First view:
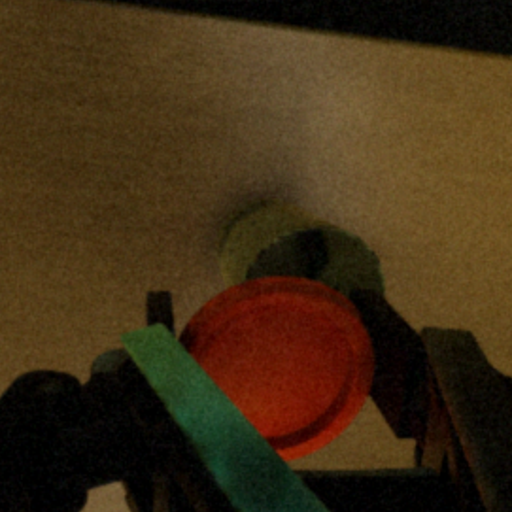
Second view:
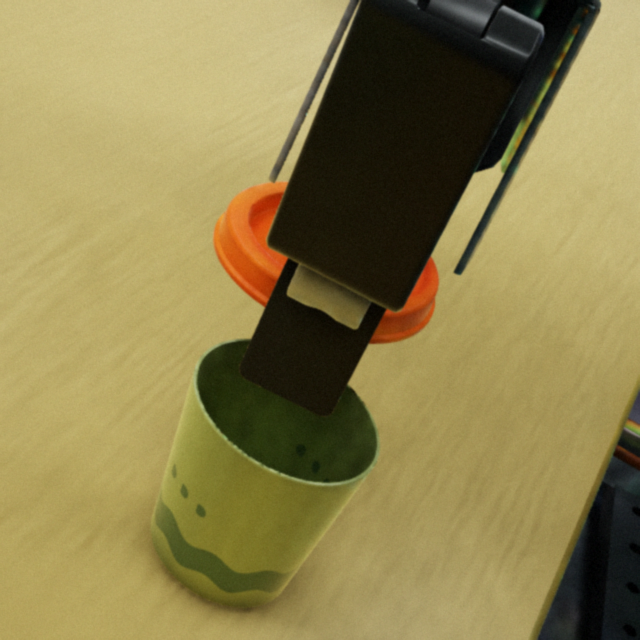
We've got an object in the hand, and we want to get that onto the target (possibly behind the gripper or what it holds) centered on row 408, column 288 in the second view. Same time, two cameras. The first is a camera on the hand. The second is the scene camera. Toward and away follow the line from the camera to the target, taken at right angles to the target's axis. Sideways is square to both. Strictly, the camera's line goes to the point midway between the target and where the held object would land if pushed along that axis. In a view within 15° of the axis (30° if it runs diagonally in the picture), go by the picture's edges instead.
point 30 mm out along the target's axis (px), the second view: (344, 307)
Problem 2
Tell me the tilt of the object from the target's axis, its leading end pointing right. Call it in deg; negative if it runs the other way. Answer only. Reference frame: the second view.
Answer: 4.2
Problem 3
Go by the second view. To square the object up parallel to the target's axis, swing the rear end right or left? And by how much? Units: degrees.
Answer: right, 4.2 degrees
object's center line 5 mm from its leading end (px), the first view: (275, 376)
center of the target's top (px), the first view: (311, 299)
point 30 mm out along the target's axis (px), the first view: (346, 345)
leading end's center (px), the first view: (270, 365)
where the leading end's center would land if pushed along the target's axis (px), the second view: (280, 352)
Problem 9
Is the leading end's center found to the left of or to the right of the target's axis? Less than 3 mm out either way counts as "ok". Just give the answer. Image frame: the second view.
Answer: left
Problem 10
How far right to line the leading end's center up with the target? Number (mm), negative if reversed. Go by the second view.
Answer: 7.7
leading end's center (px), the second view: (323, 271)
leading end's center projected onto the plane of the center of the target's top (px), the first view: (251, 325)
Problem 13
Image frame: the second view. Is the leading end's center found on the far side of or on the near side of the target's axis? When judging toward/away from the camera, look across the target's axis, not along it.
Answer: far side
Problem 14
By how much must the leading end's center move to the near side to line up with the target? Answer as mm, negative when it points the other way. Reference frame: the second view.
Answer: 17.8
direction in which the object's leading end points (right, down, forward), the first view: [-0.05, -0.31, 0.95]
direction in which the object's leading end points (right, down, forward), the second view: [-0.33, 0.77, 0.54]
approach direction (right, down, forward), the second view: [-0.40, 0.74, 0.53]
